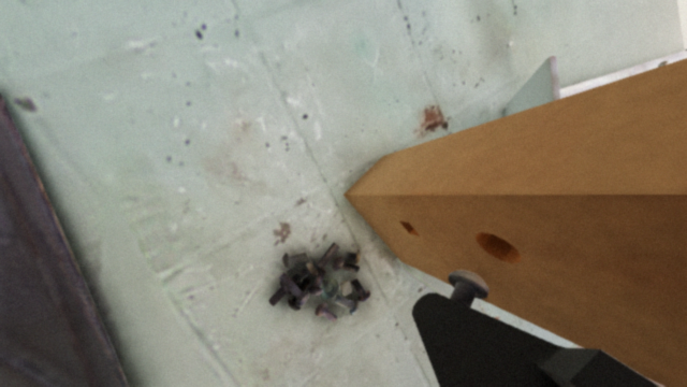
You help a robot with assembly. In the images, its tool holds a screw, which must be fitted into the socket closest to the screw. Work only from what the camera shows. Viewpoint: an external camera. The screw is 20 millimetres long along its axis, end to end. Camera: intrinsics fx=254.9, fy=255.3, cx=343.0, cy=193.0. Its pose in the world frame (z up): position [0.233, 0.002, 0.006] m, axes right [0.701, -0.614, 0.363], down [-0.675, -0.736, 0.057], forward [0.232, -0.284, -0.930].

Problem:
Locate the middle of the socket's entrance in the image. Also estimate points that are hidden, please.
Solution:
(496, 248)
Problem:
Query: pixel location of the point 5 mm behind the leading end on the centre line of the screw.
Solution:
(462, 295)
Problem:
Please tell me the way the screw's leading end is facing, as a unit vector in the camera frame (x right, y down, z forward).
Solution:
[0.60, -0.67, 0.43]
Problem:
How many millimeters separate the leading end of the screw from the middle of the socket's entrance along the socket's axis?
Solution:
12.2 mm
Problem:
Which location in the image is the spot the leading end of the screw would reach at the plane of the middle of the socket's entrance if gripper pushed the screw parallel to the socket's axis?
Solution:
(498, 242)
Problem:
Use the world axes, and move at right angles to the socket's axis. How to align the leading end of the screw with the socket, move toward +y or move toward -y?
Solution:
-y
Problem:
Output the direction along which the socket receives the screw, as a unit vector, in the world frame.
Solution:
[1.00, 0.00, 0.00]
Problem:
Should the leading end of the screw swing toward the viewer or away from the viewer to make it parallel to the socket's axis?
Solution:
toward
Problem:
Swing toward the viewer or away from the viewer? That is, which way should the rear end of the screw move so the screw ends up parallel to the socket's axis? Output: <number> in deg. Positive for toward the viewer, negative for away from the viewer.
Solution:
-8
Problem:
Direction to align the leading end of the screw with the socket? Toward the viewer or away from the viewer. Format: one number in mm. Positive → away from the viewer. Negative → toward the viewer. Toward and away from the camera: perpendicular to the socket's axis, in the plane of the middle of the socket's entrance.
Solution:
3.4
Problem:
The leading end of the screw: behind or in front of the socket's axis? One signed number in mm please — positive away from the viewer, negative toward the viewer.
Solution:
-3.4
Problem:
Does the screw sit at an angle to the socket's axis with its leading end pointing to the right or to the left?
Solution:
left
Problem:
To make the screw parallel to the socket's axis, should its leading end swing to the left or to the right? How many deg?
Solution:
right, 10°
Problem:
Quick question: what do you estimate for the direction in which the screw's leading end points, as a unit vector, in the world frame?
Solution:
[0.97, 0.00, -0.22]
